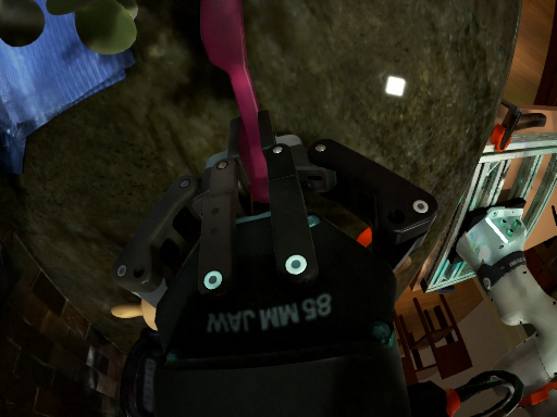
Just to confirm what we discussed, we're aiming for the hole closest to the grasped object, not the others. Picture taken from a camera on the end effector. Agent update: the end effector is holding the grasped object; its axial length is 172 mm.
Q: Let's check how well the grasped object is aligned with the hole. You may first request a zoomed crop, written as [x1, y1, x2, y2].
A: [220, 100, 360, 240]
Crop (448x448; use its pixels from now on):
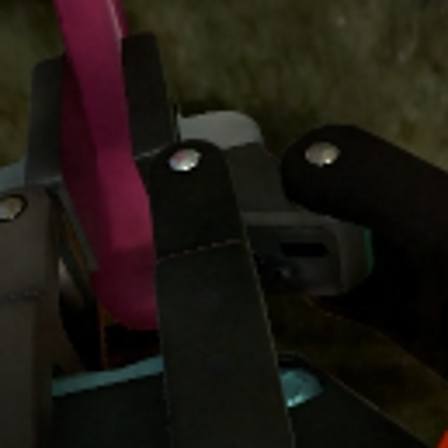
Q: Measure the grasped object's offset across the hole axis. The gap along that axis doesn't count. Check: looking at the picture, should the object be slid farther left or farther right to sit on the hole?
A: Farther left
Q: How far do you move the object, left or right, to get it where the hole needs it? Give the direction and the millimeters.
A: 10 mm left
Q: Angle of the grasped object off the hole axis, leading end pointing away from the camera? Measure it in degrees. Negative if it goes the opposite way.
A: 1
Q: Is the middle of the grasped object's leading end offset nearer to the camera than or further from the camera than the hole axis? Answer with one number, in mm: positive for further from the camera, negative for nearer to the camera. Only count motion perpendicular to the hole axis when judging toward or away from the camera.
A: -4
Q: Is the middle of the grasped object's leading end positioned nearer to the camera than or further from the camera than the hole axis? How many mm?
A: 4 mm nearer
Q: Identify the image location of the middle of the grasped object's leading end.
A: [156, 328]
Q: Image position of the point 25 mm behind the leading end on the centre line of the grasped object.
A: [134, 237]
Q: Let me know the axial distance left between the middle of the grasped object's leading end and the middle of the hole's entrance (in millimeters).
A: 4
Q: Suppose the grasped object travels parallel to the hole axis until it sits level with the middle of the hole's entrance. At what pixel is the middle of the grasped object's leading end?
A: [159, 340]
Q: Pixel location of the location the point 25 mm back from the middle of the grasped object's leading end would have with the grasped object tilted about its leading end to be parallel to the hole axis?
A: [135, 236]
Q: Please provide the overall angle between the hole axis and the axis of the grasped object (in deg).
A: 1
